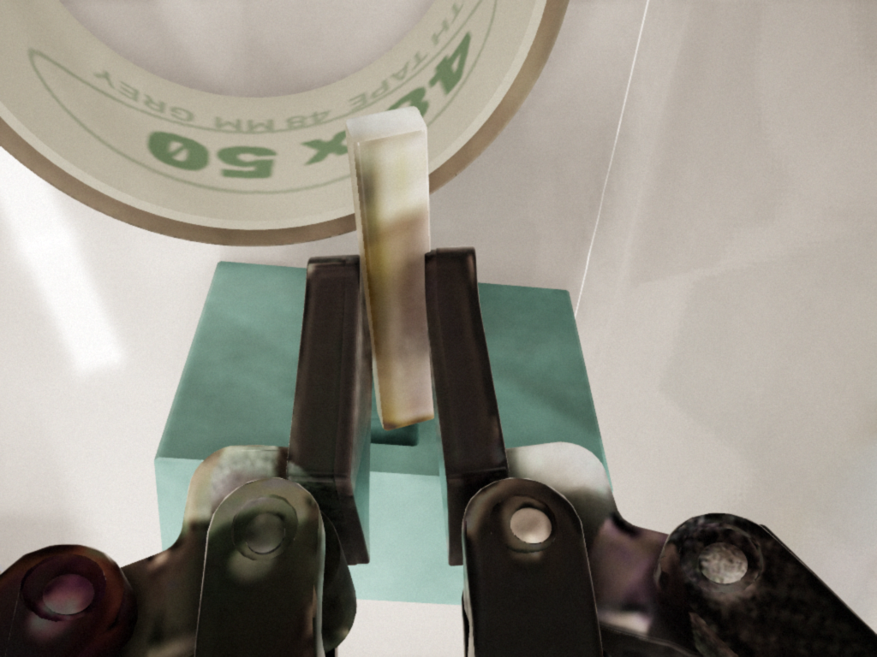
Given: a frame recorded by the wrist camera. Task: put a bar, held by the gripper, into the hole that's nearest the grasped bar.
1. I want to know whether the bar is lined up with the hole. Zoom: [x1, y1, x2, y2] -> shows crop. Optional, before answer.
[250, 190, 580, 520]
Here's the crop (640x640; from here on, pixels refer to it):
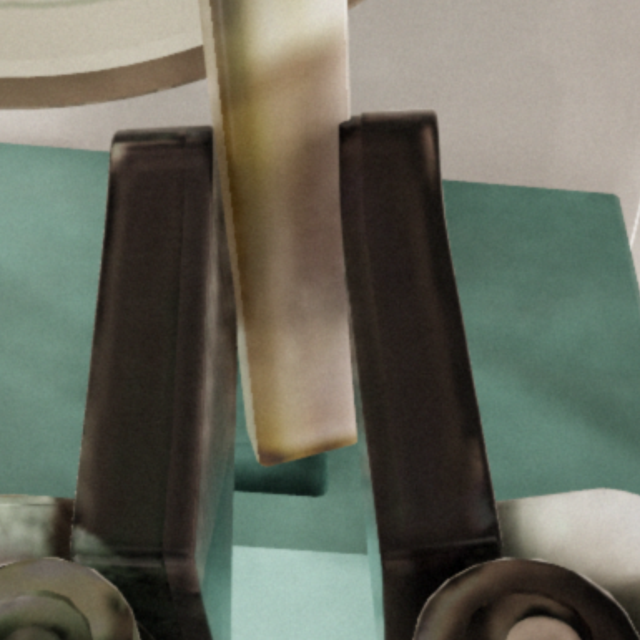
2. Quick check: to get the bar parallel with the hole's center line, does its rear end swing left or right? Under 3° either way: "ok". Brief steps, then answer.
Leading end at (304, 434)
30 mm back along its center line: (286, 196)
If it were straight, that would be at (339, 134)
The difference has a component of 45.7 px left
At about 13.67 px/mm, that's 45.7 / 13.67 = 3.3 mm
Its rear end leans asin(3.3 / 30) = 6° that way, so its leading end points right
Answer: right
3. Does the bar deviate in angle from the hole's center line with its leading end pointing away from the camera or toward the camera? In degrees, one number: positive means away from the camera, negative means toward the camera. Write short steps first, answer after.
If it were straight, the bar would be seen about 49° from end-on
It's seen about 35° from end-on
Its rear end leans 49 - 35 = 14° toward the camera, so its leading end points away from the camera
Answer: 14
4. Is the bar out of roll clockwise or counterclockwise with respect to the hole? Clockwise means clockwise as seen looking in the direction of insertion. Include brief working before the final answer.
Across its leading end, its midline runs from (252, 448) to (355, 421)
Matched to the hole, that would run from (250, 435) to (357, 434)
So it's rolled about 17° counterclockwise
Answer: counterclockwise
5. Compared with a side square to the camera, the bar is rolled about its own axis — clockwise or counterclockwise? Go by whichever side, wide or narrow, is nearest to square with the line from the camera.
counterclockwise
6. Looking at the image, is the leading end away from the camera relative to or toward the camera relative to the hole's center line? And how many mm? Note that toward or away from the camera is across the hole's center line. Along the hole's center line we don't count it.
toward, 2.6 mm
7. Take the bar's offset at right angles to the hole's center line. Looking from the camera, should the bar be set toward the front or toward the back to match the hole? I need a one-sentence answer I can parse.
It should be set toward the back.
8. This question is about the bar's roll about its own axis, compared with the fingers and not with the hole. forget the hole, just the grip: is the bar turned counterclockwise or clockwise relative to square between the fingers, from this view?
counterclockwise
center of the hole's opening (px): (269, 468)
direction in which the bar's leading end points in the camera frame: [0.02, 0.64, 0.77]
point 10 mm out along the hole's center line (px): (278, 381)
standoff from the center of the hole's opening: 6.7 mm
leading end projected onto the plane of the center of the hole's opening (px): (297, 492)
